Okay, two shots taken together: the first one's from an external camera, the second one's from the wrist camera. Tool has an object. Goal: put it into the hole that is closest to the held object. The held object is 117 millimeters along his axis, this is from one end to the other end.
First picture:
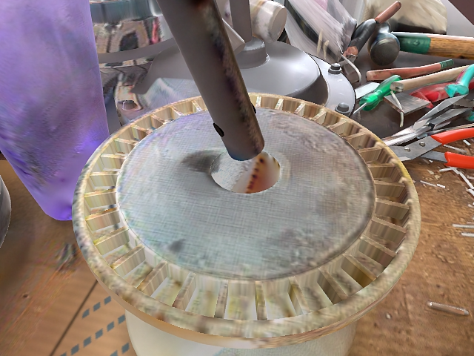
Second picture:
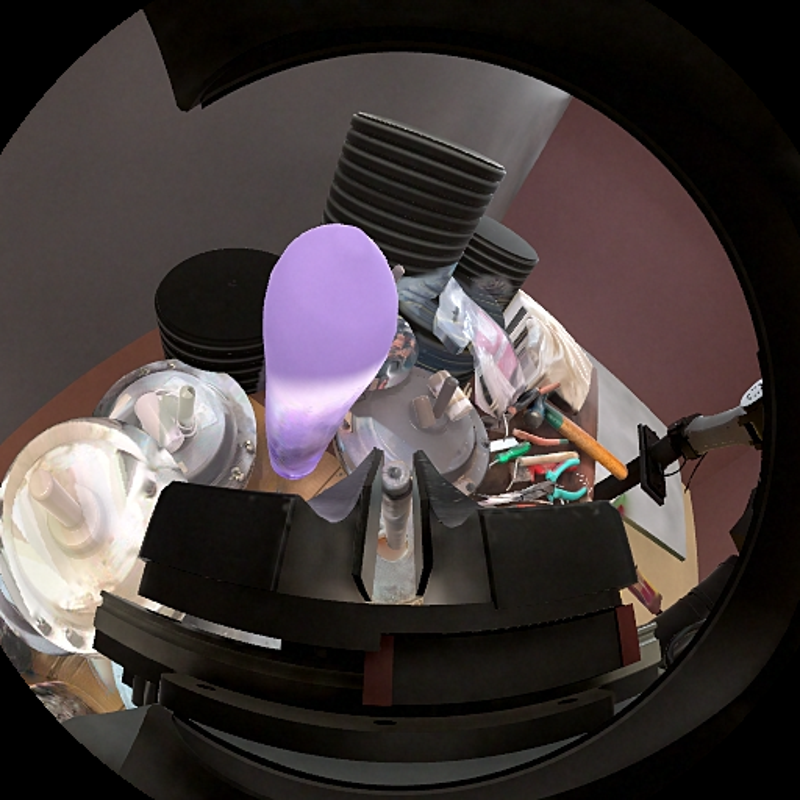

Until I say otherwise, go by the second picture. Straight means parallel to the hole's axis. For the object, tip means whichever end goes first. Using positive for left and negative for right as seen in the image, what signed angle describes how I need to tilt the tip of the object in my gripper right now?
19°
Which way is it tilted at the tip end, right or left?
right
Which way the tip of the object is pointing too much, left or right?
It points too much to the right.
